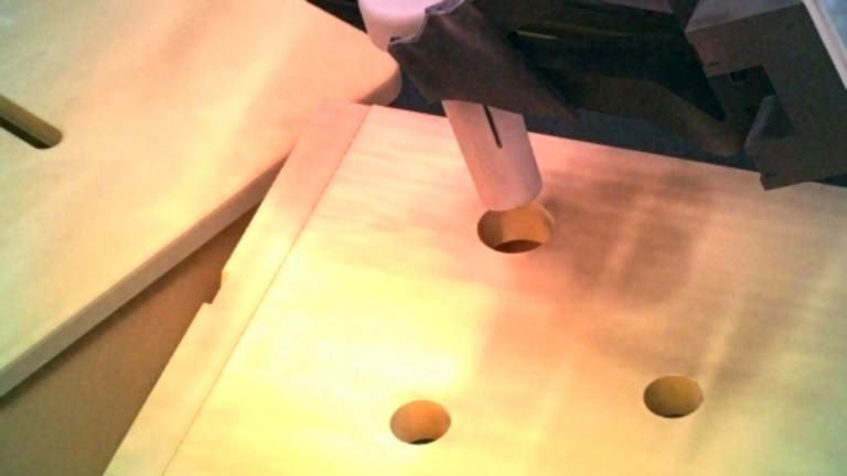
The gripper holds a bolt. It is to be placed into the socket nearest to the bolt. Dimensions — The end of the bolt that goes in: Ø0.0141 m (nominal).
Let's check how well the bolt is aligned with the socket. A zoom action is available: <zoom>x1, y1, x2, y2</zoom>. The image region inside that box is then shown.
<zoom>410, 80, 620, 290</zoom>
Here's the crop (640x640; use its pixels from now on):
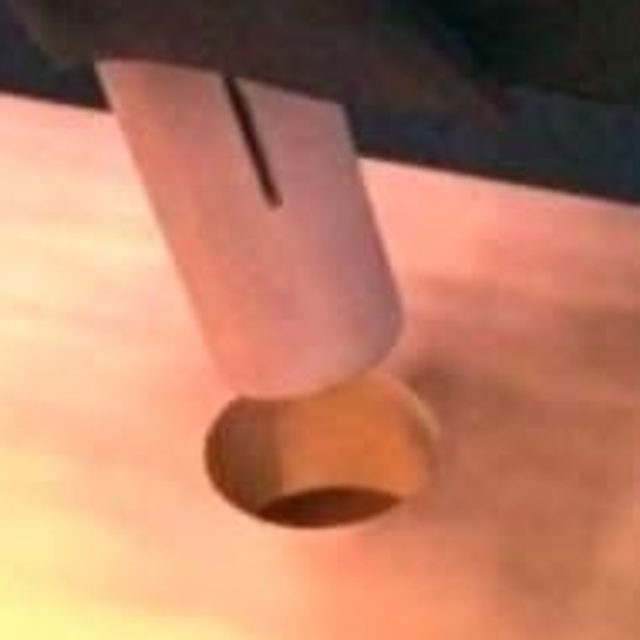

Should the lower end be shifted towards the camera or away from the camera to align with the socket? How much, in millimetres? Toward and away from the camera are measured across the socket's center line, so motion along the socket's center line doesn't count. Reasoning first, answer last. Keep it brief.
Lower end at (311, 344), socket at (320, 446)
Gap along the axis ≈ 10.3 mm
Pushed straight in, it lands at (322, 453)
Its miss has a component of 6.5 px towards the camera
Scale that way ≈ 9.77 px/mm
Offset = 6.5 / 9.77 = 0.7 mm
=> away, 0.7 mm

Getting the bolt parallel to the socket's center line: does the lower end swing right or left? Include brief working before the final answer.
Lower end at (311, 344)
20 mm back along its center line: (228, 106)
If it were straight, that would be at (288, 127)
The difference has a component of 57.7 px left
At about 14.74 px/mm, that's 57.7 / 14.74 = 3.9 mm
Its tail end leans asin(3.9 / 20) = 11° that way, so its lower end points right
=> left

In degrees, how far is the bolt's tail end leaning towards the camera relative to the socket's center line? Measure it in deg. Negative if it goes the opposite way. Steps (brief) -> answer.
If it were straight, the bolt would be seen about 48° from end-on
It's seen about 59° from end-on
Its tail end leans 59 - 48 = 11° away from the camera, so its lower end points towards the camera
=> -11

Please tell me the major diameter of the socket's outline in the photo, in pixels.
234 px

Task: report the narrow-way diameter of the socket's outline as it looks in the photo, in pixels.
159 px

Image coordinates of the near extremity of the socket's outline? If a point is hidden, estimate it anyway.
(329, 527)

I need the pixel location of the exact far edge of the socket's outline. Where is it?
(312, 367)

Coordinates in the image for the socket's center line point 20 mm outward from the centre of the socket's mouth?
(298, 234)

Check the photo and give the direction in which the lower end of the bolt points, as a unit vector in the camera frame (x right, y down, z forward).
[0.30, 0.80, 0.52]
